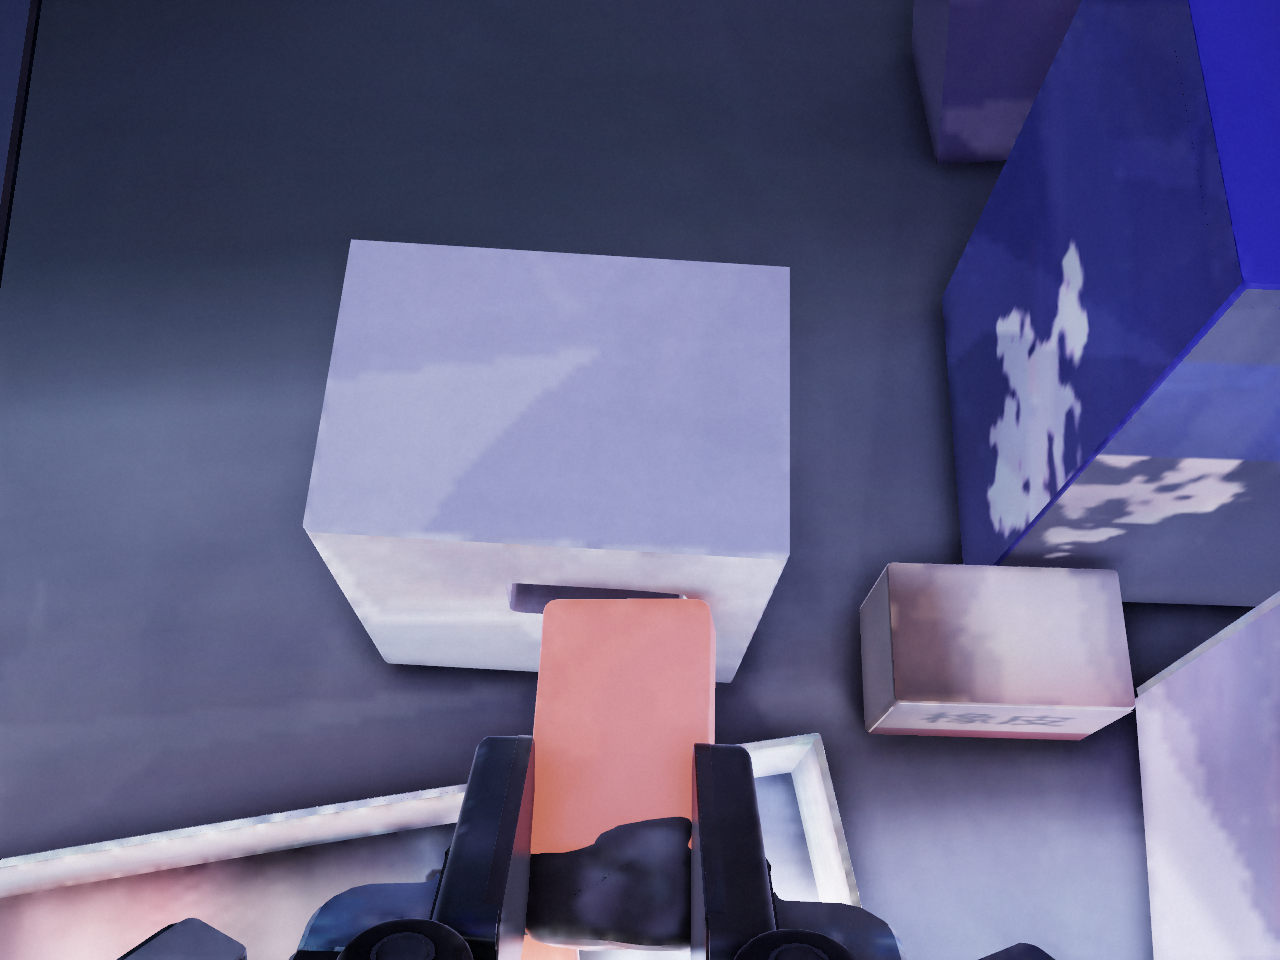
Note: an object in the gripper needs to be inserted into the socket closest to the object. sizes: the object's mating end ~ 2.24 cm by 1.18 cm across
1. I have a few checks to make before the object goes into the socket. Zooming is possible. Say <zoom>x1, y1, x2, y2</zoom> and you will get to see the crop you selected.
<zoom>330, 430, 860, 960</zoom>
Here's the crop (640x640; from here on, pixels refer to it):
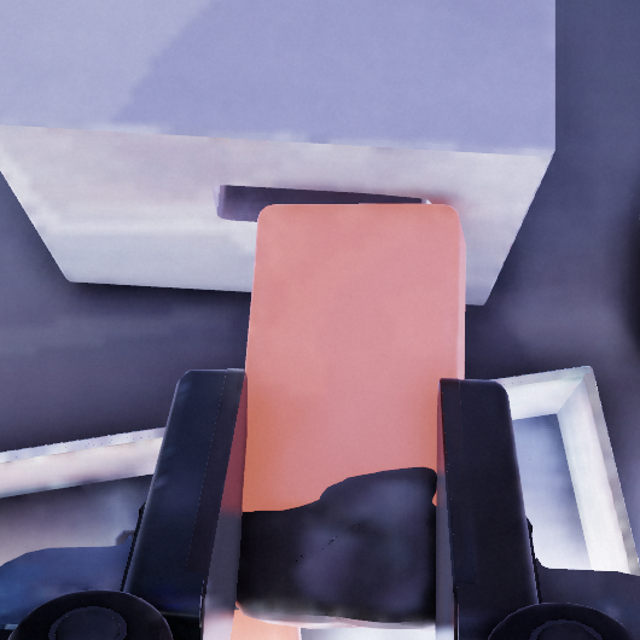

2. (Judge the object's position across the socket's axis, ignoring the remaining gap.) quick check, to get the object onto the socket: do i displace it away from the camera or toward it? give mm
away from the camera, 1.3 mm

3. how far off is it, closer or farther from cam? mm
closer, 1.3 mm

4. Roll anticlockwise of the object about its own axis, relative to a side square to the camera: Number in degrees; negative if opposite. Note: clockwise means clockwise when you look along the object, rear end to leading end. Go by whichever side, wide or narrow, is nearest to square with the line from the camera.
9.4

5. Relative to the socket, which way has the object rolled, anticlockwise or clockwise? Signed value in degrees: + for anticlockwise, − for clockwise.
10.5

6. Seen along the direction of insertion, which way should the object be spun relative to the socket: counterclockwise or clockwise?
It should be spun clockwise.

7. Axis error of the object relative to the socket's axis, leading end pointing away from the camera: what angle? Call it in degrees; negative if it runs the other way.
3.5

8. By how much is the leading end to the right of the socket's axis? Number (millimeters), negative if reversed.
4.8

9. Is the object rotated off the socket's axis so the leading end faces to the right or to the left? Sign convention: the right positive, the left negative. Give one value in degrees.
-0.2
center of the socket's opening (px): (321, 209)
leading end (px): (363, 216)
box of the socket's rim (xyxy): [210, 184, 433, 232]
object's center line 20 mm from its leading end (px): (355, 393)
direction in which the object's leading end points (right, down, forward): [0.04, -0.89, 0.45]
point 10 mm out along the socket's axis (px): (316, 295)
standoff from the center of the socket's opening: 1.0 mm
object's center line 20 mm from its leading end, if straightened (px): (354, 395)
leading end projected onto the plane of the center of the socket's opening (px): (364, 208)
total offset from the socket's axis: 5.0 mm
